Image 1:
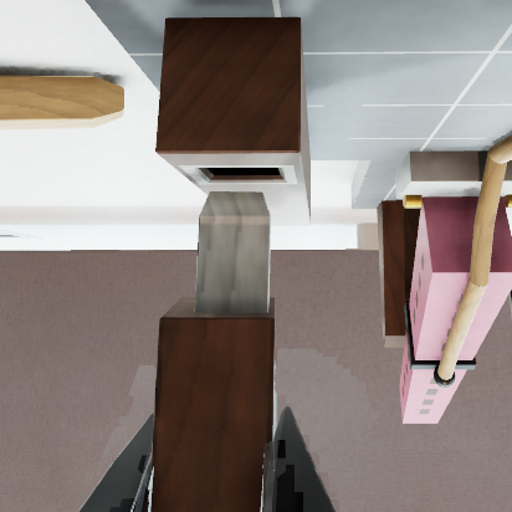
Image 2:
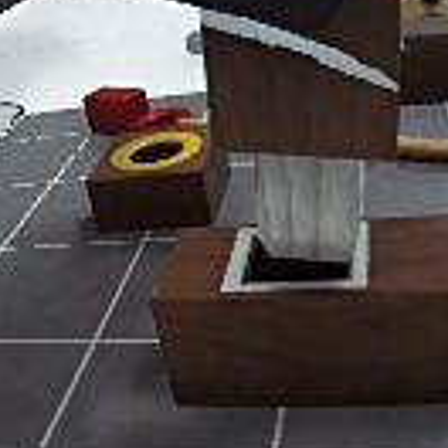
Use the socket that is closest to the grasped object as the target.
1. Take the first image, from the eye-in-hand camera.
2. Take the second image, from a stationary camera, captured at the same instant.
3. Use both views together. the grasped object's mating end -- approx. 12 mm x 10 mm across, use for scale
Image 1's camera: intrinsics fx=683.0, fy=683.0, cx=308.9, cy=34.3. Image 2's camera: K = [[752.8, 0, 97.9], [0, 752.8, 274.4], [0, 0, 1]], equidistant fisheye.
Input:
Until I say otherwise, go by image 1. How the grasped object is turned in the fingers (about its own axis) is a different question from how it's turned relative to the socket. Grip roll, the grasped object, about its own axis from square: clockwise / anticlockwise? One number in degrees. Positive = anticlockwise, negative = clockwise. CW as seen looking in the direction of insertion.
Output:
-1
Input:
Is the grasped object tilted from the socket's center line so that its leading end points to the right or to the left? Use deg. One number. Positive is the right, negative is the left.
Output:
0
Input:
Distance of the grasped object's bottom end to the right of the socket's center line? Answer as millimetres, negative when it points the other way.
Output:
-0.6
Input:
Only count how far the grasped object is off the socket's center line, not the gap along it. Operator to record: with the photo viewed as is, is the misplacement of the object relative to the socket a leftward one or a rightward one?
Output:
Leftward
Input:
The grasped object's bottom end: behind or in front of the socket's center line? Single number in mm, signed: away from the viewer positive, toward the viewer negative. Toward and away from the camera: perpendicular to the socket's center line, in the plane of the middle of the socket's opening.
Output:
2.1
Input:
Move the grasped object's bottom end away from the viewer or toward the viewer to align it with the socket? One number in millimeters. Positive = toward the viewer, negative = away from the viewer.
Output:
2.1
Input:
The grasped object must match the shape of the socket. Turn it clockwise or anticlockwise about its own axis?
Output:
anticlockwise
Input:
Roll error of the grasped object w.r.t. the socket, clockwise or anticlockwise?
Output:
clockwise
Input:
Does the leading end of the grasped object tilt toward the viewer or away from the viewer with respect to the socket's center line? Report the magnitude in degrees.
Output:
toward, 7°
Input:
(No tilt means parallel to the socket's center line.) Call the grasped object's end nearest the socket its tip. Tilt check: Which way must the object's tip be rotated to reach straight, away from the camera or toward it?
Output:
The tip must be rotated 7° away from the camera.
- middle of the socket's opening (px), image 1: (242, 175)
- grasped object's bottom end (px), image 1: (237, 192)
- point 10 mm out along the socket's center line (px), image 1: (240, 246)
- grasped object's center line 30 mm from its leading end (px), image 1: (230, 413)
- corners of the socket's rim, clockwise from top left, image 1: (196, 168), (278, 167), (283, 181), (211, 182)
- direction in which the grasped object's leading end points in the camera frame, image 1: [0.01, -0.97, 0.24]
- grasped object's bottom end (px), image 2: (312, 243)
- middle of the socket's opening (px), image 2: (298, 255)
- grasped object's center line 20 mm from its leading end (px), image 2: (311, 92)
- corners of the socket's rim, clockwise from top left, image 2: (253, 235), (350, 230), (348, 277), (241, 281)
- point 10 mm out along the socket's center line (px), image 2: (289, 185)
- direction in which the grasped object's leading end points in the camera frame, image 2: [0.14, 0.83, 0.54]
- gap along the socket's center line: 2.1 mm
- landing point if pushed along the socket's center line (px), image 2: (313, 258)
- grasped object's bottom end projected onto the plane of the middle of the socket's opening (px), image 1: (238, 177)
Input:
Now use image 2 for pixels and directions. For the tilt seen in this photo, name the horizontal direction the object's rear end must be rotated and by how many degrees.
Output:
Left, 6°
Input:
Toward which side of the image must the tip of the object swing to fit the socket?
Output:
Right
